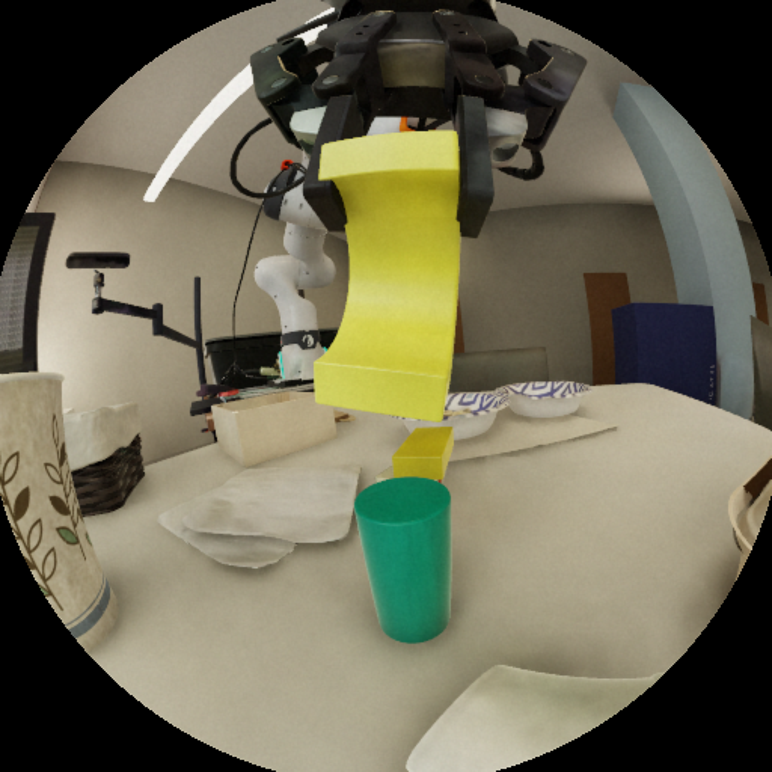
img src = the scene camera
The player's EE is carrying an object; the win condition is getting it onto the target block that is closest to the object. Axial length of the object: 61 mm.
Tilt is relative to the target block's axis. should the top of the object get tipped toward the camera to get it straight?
no

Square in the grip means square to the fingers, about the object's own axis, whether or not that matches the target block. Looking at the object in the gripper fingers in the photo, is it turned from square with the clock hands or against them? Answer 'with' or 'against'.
with

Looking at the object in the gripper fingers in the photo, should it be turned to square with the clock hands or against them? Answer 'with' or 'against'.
against

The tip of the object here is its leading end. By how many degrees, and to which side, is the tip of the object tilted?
8° to the left
